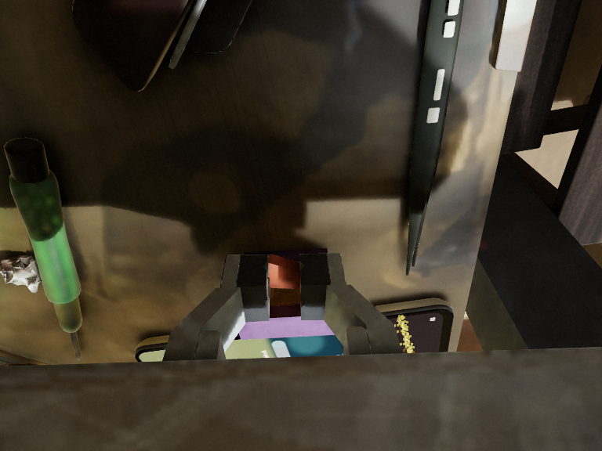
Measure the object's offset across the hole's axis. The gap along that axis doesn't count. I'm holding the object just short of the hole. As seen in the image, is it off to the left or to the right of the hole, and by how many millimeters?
To the left, 1.8 mm

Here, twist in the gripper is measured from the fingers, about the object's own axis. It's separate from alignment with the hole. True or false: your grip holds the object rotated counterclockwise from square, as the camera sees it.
False

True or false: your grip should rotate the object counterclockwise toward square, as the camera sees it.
True

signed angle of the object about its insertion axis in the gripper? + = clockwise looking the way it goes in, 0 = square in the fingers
+8°

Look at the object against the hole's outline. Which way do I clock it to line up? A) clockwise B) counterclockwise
B

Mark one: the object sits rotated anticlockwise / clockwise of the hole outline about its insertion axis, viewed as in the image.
clockwise

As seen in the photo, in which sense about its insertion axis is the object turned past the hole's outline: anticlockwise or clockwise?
clockwise

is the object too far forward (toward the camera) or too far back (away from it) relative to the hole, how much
too far back, 1.9 mm
